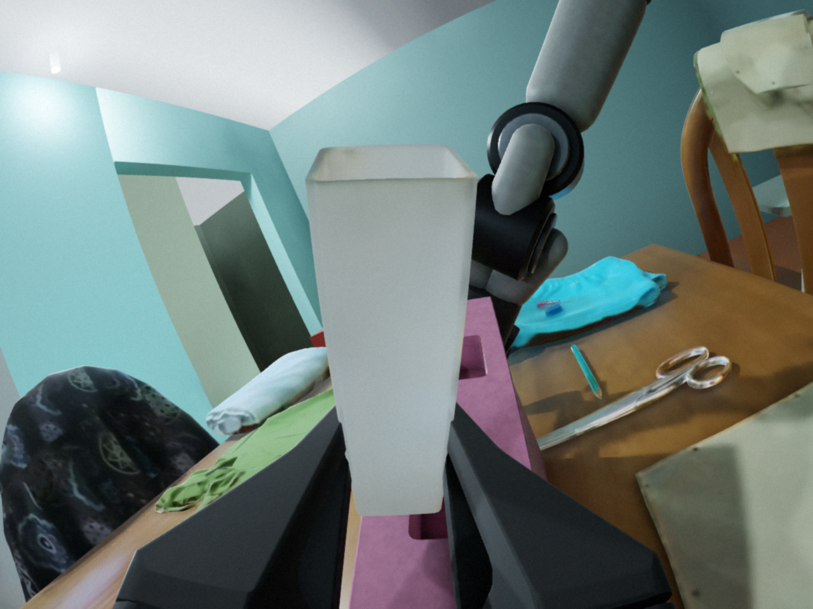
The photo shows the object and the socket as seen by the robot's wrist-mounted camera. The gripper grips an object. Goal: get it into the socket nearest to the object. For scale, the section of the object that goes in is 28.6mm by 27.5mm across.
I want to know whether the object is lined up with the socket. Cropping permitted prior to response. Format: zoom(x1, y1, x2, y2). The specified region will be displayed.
zoom(80, 149, 540, 609)
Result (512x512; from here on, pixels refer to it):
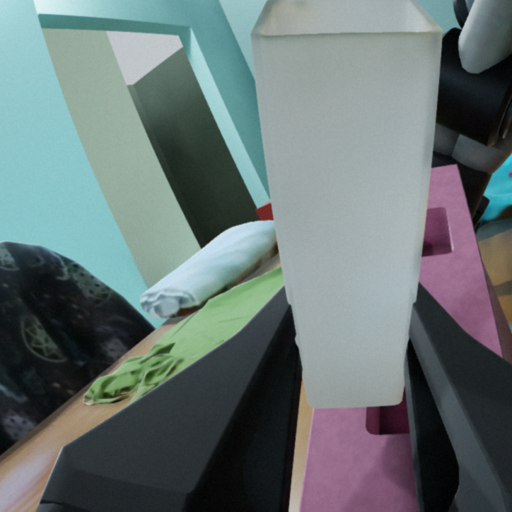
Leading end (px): (352, 368)
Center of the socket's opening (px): (420, 385)
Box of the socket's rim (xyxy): [364, 337, 481, 437]
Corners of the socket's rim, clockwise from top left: (369, 348), (468, 337), (481, 426), (364, 437)
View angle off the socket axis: 34°
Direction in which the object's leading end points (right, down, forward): [0.00, 0.83, 0.56]
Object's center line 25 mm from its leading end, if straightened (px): (331, 315)
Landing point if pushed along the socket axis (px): (357, 383)
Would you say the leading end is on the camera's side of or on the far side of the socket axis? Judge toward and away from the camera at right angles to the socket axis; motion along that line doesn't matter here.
Far side
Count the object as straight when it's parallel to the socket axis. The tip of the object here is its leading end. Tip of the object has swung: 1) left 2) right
1
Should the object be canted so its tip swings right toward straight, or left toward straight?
Right
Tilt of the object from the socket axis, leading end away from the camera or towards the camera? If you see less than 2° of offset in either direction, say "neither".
Away
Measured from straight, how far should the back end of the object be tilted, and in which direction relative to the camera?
7°, away from the camera
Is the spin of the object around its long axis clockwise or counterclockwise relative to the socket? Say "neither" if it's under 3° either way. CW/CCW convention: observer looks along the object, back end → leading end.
Counterclockwise
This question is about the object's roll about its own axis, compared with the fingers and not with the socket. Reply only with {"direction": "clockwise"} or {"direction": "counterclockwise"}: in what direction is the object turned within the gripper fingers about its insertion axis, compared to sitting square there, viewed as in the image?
{"direction": "counterclockwise"}
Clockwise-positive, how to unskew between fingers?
+4°
